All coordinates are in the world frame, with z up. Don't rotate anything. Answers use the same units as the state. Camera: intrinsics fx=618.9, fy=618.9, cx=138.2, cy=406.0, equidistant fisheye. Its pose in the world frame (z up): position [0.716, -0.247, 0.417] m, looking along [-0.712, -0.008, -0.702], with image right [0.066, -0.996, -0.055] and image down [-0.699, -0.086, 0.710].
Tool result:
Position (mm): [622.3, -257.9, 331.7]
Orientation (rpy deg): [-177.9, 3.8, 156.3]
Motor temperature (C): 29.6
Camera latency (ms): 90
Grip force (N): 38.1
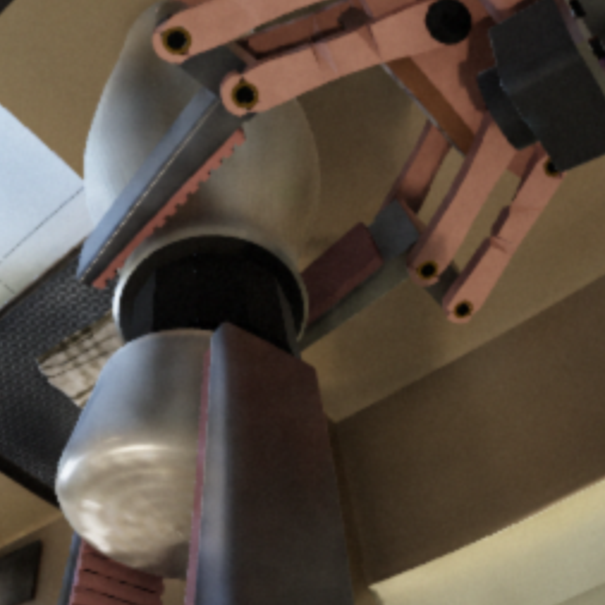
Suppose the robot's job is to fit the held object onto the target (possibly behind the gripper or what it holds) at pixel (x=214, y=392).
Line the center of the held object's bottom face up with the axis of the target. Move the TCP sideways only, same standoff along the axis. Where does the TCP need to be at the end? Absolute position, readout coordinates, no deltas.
[622.5, -261.7, 331.7]
